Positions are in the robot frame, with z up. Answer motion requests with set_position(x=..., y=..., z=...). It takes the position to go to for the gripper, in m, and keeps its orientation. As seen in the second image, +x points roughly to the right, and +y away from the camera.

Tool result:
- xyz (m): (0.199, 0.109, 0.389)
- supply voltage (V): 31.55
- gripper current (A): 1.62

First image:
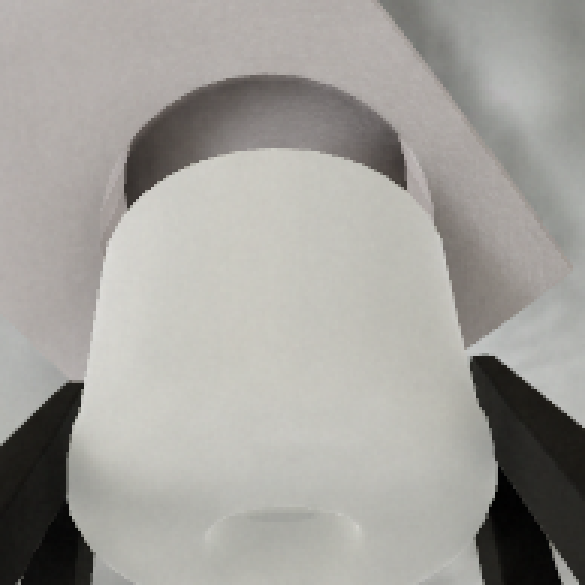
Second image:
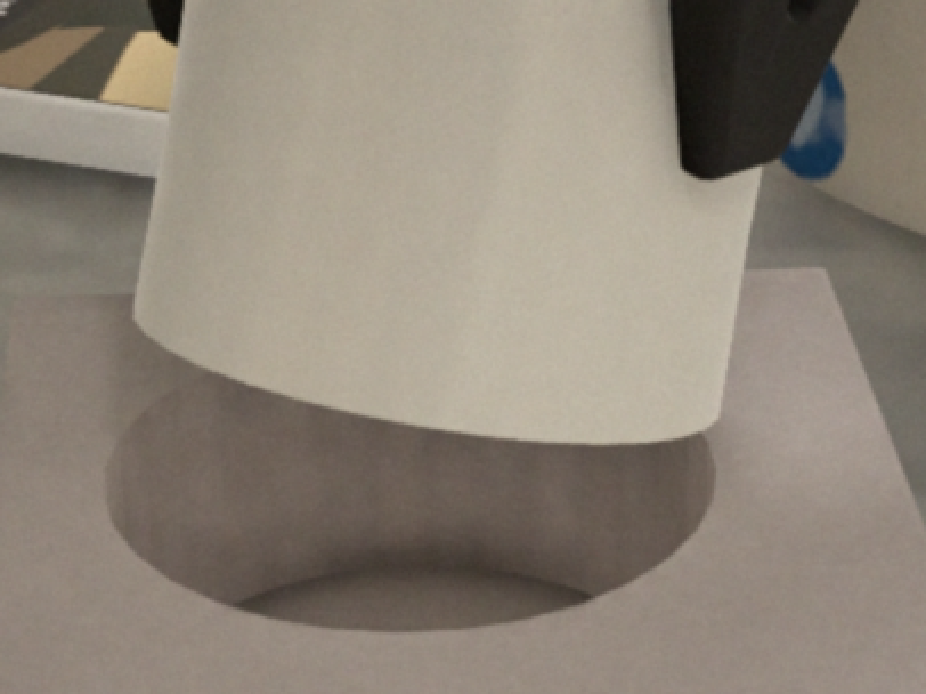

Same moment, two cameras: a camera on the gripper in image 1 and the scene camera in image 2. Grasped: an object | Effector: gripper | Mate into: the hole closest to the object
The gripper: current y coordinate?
0.109
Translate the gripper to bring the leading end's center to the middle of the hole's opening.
set_position(x=0.197, y=0.104, z=0.379)
